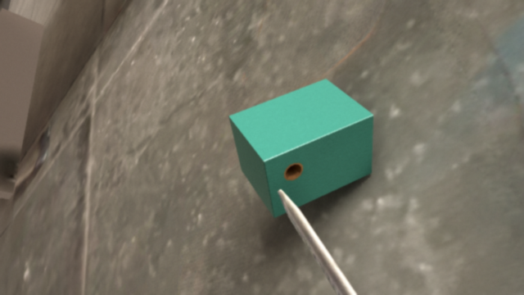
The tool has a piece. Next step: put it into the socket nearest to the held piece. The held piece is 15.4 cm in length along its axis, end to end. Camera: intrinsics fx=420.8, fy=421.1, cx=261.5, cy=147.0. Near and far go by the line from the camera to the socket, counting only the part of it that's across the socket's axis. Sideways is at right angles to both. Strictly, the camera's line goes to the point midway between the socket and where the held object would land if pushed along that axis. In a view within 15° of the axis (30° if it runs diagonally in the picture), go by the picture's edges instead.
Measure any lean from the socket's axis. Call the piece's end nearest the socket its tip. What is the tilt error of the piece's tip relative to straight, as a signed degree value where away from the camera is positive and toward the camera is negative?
+3°

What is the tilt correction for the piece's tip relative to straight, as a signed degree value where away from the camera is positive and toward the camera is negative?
-3°

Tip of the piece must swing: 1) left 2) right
1

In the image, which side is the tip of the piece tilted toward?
Right

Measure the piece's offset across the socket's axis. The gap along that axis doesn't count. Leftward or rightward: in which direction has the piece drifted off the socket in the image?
Leftward
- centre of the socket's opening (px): (293, 171)
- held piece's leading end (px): (279, 191)
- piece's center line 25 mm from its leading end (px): (307, 233)
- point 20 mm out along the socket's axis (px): (318, 201)
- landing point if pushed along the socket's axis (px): (272, 181)
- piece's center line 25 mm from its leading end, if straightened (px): (311, 233)
